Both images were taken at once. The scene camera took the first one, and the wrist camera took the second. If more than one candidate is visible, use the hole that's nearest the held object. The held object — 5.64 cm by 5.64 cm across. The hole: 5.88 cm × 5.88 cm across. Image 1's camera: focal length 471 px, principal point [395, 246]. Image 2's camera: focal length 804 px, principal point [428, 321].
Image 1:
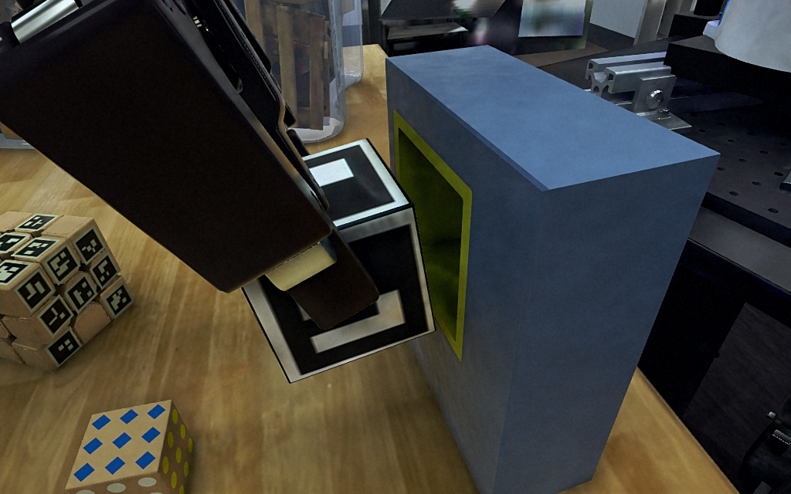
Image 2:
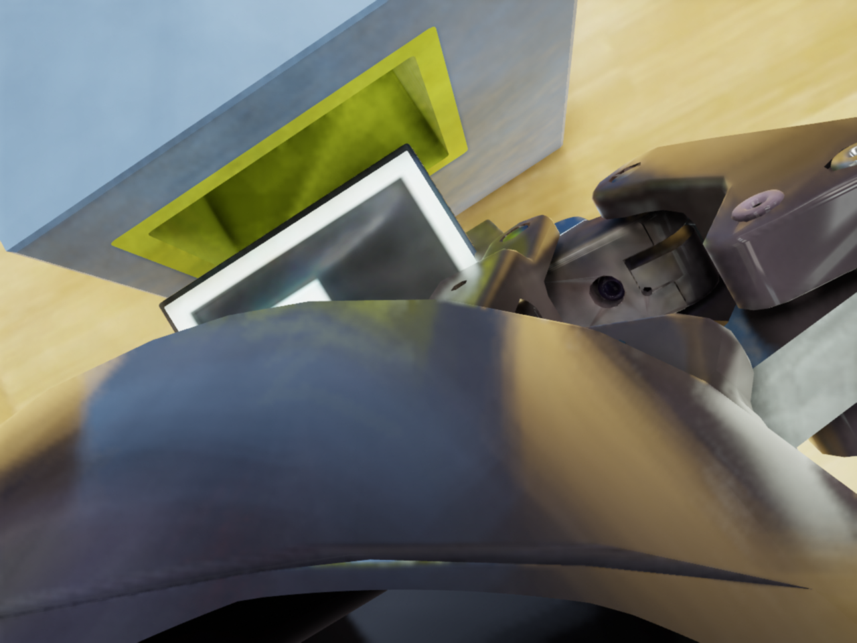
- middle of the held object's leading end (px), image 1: [401, 231]
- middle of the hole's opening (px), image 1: [425, 230]
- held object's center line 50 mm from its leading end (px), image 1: [273, 273]
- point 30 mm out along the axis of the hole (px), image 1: [346, 248]
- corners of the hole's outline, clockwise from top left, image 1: [398, 126], [463, 199], [455, 342], [402, 250]
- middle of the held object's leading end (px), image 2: [313, 236]
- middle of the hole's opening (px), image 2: [321, 188]
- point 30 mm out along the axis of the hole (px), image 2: [393, 302]
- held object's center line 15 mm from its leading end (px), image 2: [348, 293]
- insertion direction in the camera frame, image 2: [-0.53, -0.83, 0.16]
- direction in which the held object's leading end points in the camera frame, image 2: [-0.53, -0.85, 0.02]
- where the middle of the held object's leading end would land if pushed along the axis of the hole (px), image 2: [297, 211]
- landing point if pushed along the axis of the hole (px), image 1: [418, 227]

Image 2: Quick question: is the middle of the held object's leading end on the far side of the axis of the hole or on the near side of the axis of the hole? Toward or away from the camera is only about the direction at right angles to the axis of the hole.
far side

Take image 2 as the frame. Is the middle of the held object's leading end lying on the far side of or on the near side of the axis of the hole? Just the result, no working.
far side

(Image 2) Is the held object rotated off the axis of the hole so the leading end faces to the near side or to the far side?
near side

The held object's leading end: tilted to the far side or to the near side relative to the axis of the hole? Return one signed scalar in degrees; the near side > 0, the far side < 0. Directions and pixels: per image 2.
8

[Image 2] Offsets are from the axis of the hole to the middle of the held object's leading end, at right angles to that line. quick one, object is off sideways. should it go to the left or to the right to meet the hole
to the right

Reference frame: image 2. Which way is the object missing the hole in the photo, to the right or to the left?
It's missing it to the left.

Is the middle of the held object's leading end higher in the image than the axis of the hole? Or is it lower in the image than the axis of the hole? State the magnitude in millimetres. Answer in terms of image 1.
higher, 1.8 mm

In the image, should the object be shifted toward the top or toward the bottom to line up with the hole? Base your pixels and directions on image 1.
Toward the bottom
